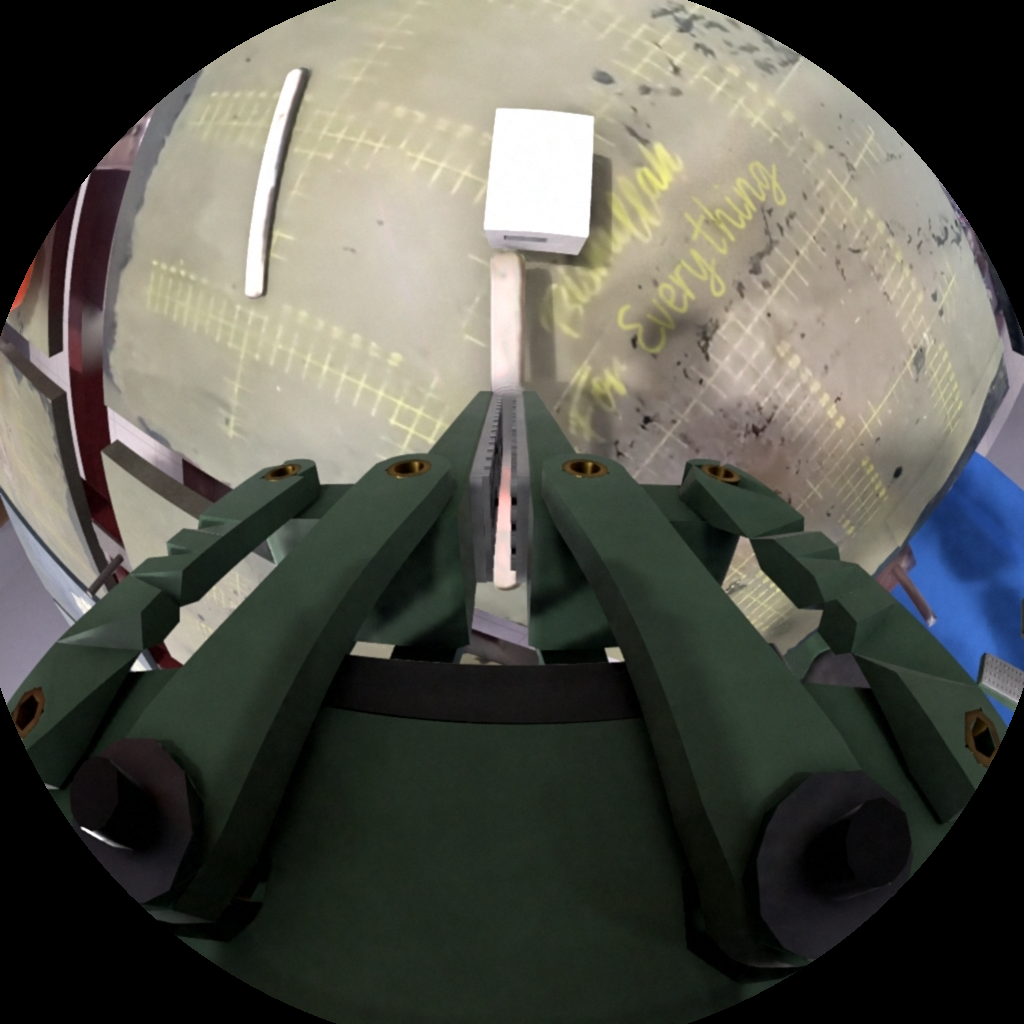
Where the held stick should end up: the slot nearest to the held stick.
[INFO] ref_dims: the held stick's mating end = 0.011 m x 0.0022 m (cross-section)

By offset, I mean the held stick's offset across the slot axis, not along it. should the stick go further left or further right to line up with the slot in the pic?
further right

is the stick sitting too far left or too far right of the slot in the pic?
too far left

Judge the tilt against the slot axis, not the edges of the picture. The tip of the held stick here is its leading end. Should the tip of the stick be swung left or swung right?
It should be swung right.

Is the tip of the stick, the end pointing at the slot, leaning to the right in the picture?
No

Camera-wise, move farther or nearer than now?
Nearer

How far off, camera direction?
7.9 mm too far from the camera.
